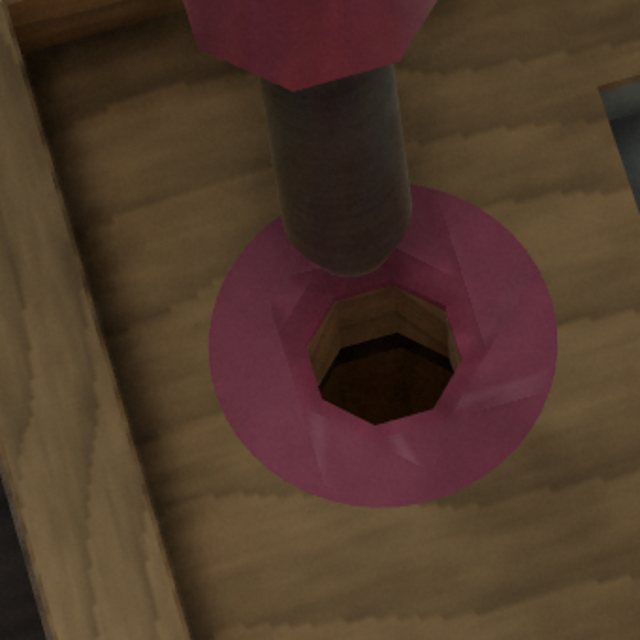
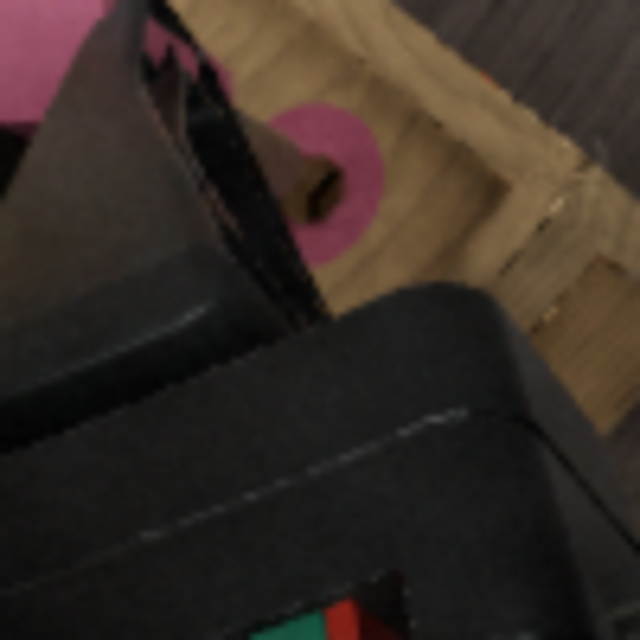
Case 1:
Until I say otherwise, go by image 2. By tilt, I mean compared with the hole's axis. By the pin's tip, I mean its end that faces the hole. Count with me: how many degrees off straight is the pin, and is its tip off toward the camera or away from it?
6 degrees, away from the camera.

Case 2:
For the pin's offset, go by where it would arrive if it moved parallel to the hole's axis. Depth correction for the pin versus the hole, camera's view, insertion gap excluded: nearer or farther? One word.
farther

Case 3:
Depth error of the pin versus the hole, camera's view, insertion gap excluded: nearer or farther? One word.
nearer
